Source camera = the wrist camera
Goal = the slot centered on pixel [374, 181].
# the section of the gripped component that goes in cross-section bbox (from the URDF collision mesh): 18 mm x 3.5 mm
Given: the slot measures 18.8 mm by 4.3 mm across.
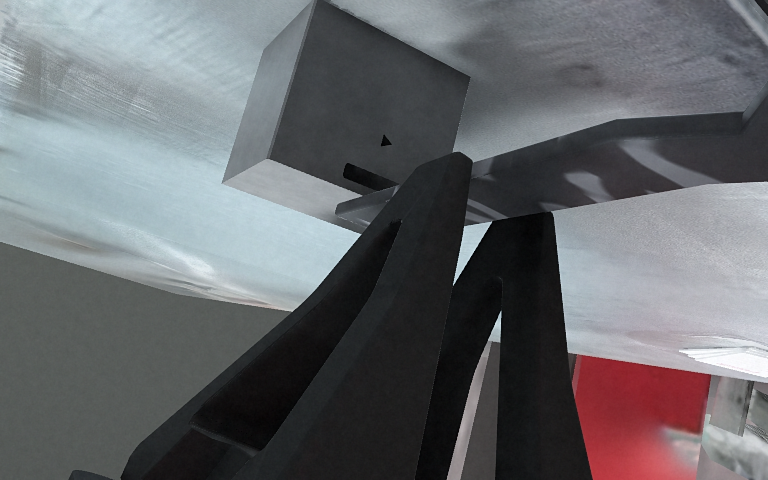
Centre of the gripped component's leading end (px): (366, 221)
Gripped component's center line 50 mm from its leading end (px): (483, 194)
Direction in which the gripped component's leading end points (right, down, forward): [-0.46, 0.08, 0.88]
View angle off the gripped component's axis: 27°
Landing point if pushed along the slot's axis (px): (357, 223)
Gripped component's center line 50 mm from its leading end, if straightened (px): (484, 197)
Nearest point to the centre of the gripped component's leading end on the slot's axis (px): (384, 178)
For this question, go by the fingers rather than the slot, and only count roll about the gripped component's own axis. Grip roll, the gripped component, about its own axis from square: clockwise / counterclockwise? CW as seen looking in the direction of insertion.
Counterclockwise
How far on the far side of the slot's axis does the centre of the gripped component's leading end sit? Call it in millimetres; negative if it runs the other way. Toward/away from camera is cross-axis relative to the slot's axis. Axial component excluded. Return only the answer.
-8
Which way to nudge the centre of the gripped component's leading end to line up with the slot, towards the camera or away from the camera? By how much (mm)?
Away, 8 mm
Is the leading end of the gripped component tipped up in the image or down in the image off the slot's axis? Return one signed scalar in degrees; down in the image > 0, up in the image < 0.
+1
